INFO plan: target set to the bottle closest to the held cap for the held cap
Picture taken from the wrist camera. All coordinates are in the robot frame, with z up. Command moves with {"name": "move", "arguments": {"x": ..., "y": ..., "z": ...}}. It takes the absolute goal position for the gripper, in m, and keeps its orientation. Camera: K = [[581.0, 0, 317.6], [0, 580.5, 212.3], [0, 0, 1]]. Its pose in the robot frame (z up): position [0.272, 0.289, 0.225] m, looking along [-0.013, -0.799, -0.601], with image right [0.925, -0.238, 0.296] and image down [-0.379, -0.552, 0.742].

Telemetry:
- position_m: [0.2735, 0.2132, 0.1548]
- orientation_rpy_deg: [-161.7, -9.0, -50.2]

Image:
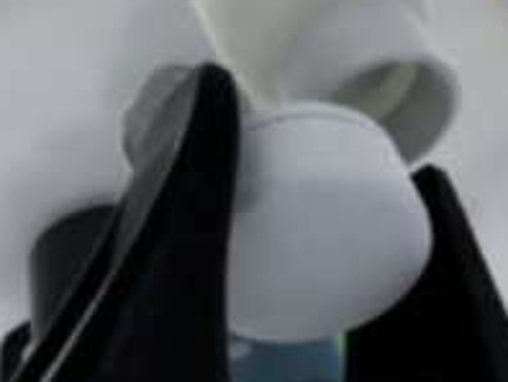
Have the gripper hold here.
{"name": "move", "arguments": {"x": 0.2735, "y": 0.2132, "z": 0.1548}}
